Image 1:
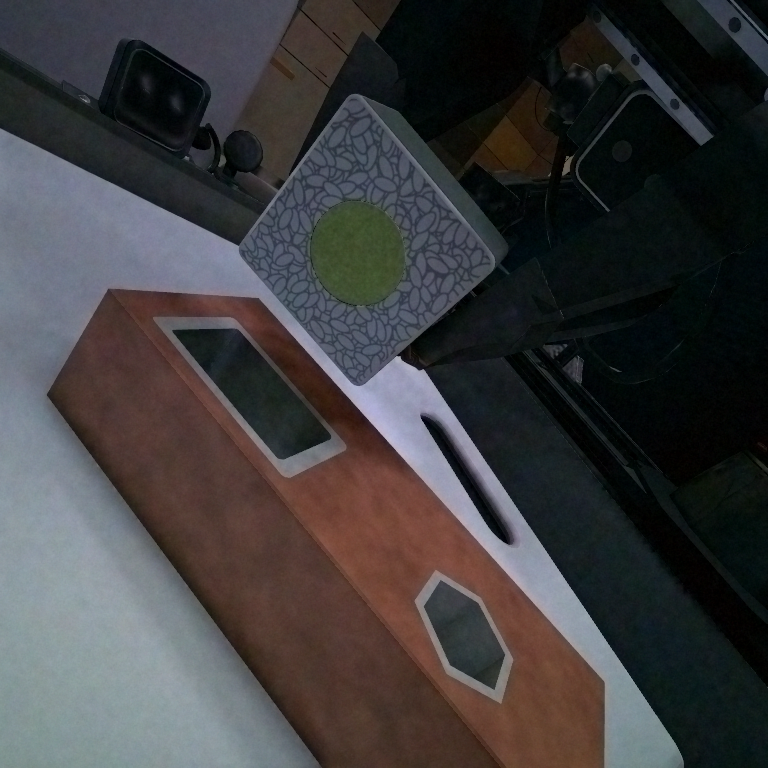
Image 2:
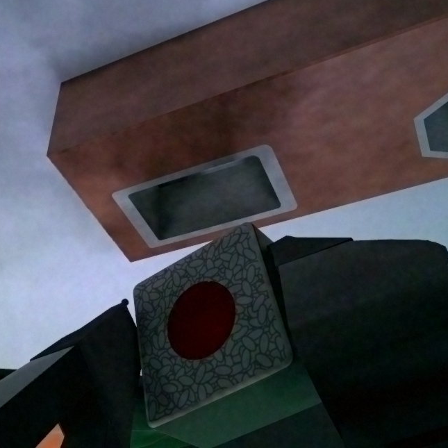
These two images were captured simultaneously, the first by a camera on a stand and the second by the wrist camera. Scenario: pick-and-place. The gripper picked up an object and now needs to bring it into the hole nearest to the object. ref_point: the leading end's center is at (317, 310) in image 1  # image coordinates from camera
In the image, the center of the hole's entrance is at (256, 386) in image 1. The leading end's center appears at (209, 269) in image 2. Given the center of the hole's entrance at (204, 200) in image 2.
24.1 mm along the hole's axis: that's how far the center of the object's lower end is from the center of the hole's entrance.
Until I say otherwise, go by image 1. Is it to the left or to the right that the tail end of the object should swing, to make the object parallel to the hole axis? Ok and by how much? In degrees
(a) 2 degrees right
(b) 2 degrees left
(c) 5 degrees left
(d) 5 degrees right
c

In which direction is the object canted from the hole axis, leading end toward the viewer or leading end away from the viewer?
away

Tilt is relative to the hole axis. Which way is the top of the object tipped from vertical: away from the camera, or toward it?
toward

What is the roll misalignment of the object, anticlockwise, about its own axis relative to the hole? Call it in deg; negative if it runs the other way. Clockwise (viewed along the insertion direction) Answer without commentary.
13

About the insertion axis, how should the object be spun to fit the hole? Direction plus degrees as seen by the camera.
CW 13°

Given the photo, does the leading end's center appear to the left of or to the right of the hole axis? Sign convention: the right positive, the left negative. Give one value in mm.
0.1

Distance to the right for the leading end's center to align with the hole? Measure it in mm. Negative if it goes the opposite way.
-0.1

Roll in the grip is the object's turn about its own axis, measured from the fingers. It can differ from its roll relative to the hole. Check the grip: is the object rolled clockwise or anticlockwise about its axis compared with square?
anticlockwise
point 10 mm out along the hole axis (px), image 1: (280, 356)
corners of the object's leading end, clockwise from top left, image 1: (233, 251), (283, 241), (387, 360), (356, 390)
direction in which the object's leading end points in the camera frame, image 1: [-0.68, 0.56, 0.46]
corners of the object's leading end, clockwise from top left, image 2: (130, 285), (248, 217), (289, 252), (175, 313)
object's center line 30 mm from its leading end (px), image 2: (238, 378)
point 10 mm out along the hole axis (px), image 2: (206, 227)
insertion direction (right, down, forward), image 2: [0.05, -0.70, 0.71]
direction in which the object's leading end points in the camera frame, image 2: [-0.12, -0.70, 0.70]
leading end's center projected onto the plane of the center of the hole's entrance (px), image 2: (204, 200)
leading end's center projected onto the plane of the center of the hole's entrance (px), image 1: (256, 387)
